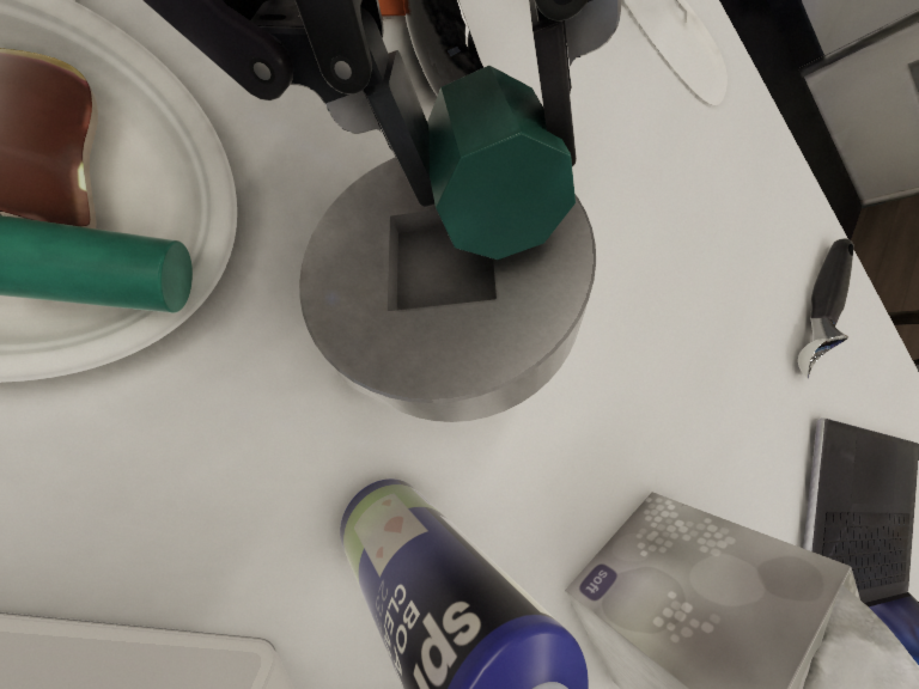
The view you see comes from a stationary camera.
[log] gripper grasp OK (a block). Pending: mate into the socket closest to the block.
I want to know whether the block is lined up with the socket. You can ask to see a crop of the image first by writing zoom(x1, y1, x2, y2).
zoom(220, 0, 700, 480)
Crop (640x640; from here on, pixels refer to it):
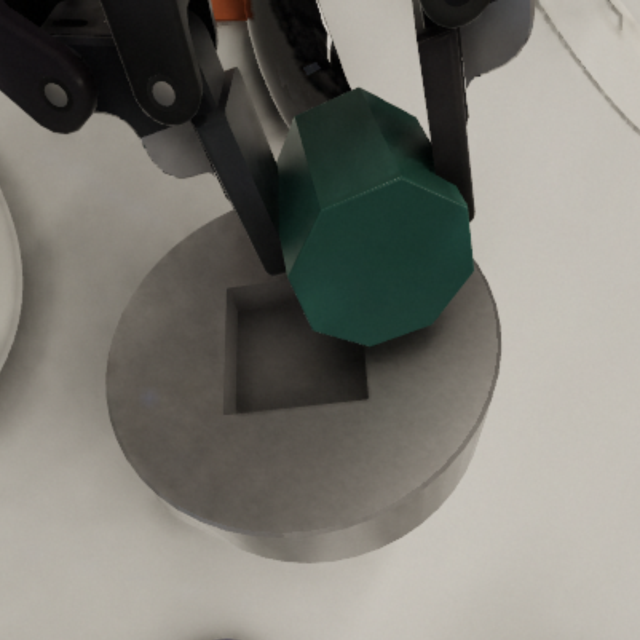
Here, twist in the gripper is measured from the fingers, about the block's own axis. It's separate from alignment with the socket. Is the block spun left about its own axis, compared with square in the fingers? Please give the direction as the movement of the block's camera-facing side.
No
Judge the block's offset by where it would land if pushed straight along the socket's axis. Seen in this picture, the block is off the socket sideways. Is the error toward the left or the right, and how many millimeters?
Toward the right, 27 mm
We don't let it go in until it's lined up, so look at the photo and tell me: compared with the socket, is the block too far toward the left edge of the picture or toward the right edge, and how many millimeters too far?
Toward the right edge, 27 mm
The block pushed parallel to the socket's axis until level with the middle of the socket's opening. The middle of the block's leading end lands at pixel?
(383, 300)
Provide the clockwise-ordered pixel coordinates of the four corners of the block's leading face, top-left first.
(336, 253), (398, 228), (438, 323), (364, 349)
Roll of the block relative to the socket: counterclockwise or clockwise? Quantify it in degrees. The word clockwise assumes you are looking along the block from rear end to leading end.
9.4° counterclockwise
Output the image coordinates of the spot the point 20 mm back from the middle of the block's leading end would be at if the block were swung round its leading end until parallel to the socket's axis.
(378, 226)
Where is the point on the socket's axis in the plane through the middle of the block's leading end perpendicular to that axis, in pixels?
(287, 326)
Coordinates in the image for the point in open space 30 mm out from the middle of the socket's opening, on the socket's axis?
(265, 263)
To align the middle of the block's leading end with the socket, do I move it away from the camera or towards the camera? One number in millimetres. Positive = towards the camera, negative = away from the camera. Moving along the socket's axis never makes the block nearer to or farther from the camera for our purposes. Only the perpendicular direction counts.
6
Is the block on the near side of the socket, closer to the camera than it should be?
No
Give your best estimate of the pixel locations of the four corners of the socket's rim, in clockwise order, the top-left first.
(226, 288), (357, 269), (368, 399), (222, 415)
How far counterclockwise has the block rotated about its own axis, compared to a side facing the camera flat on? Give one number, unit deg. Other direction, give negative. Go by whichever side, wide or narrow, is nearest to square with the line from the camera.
2.2
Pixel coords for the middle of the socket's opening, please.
(292, 339)
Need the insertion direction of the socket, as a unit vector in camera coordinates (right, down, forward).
[0.16, 0.36, 0.92]
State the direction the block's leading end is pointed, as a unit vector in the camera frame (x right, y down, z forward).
[0.32, 0.50, 0.80]
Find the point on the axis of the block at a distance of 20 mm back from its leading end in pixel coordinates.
(363, 218)
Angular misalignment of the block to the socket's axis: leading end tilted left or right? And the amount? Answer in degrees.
8.1° right
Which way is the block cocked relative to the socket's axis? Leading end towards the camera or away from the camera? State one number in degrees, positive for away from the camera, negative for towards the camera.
-11.8
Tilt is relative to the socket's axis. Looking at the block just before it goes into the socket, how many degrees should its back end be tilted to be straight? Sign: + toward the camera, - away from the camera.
+11.8°
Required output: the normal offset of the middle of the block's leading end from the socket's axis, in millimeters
27
